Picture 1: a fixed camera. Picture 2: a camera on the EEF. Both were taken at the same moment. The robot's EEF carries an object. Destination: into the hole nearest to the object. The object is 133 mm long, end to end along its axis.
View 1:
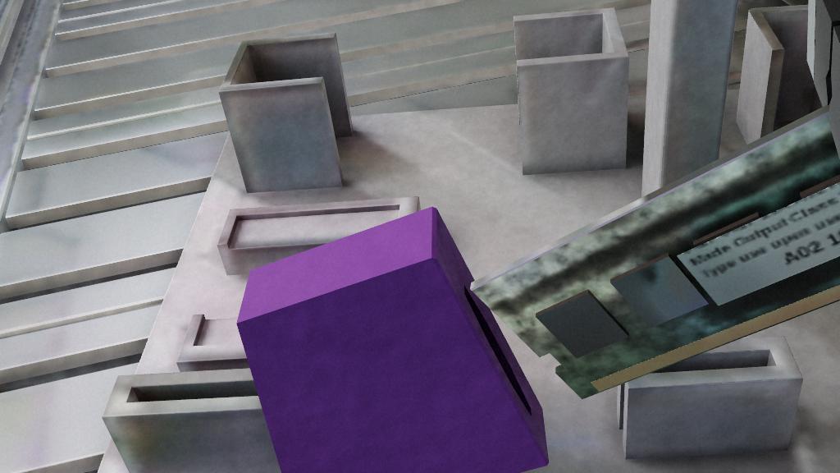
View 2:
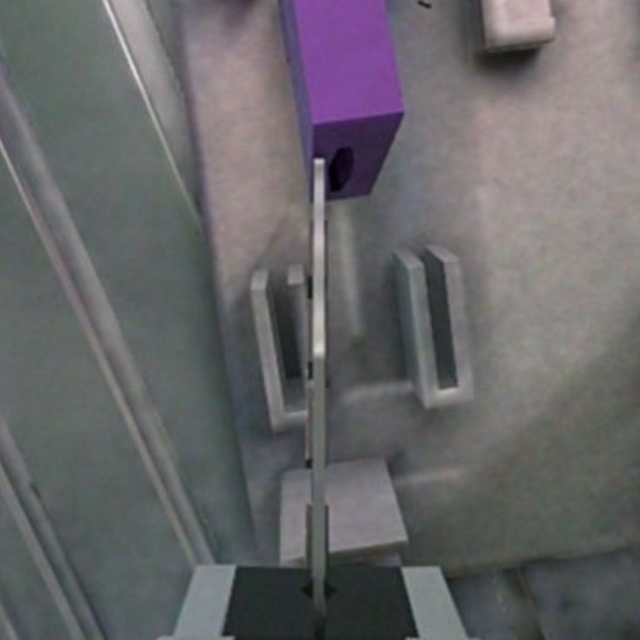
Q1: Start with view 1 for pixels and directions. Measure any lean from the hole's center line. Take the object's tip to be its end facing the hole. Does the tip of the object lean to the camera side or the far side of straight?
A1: It leans to the far side, by 17.7°.
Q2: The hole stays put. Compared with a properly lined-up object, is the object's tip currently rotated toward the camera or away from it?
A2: The tip is rotated 17.7° away from the camera.
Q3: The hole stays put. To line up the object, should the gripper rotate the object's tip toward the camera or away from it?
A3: Rotate the tip 17.7° toward the camera.
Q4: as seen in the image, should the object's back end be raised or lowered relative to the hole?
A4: it should be lowered.
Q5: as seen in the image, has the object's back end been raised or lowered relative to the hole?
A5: it's been raised.
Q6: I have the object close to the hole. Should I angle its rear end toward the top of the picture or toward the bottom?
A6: Bottom
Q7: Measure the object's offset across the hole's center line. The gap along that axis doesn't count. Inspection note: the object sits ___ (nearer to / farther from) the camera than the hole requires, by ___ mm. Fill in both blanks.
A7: Nearer to, 8 mm
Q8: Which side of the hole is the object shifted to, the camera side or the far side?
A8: The camera side, 8 mm.
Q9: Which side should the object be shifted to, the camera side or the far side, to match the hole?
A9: The far side, 8 mm.
